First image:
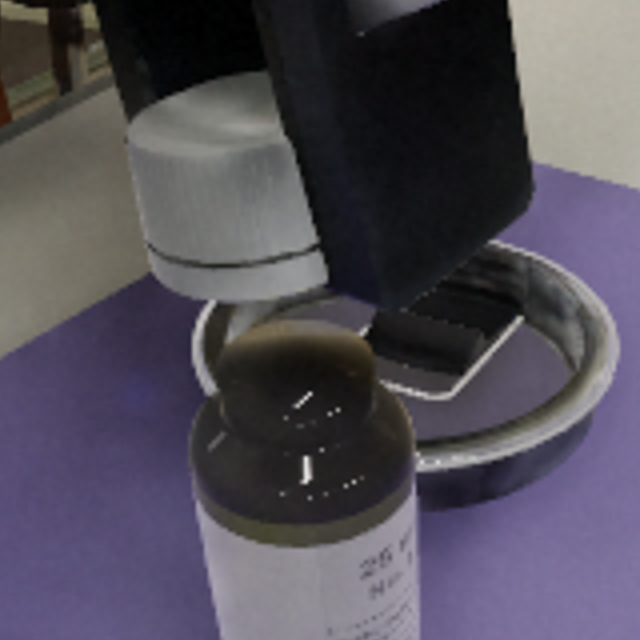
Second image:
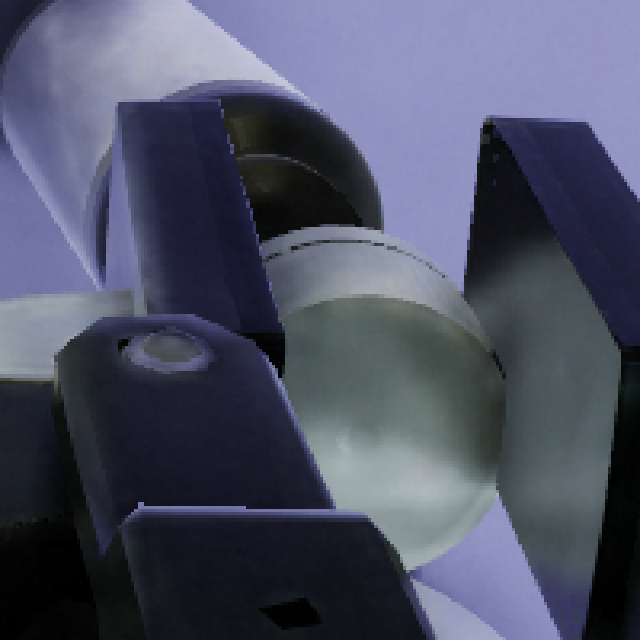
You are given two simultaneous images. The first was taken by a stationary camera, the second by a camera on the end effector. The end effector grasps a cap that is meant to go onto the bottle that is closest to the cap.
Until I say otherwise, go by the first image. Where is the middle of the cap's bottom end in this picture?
(267, 244)
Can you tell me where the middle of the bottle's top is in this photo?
(295, 361)
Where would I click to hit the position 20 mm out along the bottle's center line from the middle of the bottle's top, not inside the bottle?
(284, 178)
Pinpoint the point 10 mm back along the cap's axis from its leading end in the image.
(249, 142)
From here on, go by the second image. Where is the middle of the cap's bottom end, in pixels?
(327, 366)
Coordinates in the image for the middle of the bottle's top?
(269, 268)
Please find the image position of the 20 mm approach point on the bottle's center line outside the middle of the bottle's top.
(339, 348)
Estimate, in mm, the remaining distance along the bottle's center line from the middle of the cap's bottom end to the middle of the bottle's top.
14.7 mm
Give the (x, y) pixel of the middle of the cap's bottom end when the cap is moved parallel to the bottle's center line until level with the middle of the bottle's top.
(277, 306)
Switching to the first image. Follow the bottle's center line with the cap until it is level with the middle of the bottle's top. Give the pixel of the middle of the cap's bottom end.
(277, 377)
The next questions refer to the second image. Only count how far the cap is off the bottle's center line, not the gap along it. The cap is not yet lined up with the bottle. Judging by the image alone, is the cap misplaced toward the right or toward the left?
Toward the right
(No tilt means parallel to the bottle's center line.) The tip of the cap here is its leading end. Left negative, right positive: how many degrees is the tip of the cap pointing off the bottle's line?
6°
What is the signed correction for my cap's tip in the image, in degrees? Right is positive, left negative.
-6°
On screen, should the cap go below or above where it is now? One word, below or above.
above
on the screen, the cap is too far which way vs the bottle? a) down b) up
a
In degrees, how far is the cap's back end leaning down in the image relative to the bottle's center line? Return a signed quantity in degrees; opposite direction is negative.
3
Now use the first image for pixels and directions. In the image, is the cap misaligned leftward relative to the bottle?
Yes
